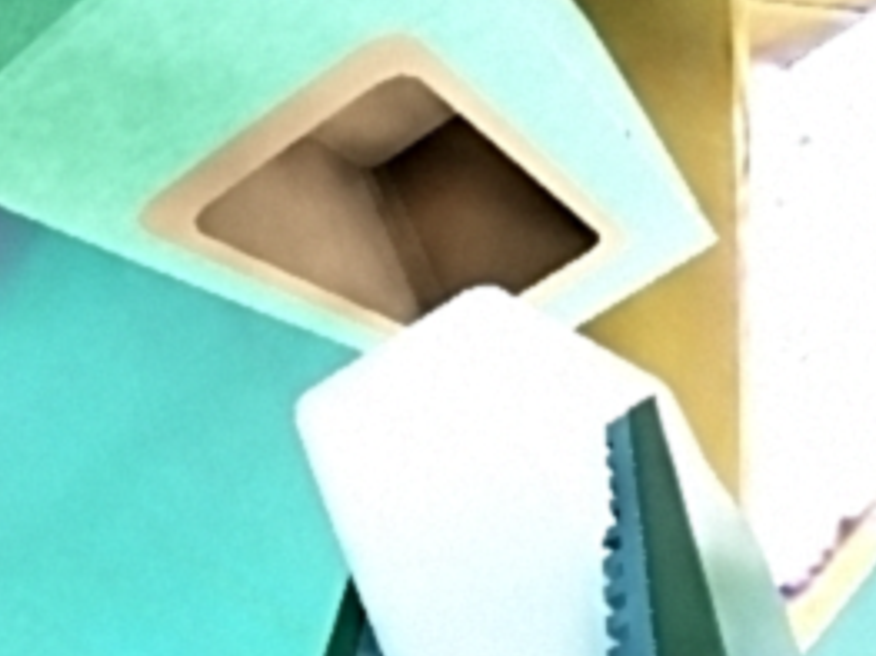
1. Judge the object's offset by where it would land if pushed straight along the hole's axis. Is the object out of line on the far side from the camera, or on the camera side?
On the far side from the camera, 2.9 mm.
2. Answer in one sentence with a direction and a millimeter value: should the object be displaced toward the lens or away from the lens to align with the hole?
It should be displaced 2.9 mm toward the lens.
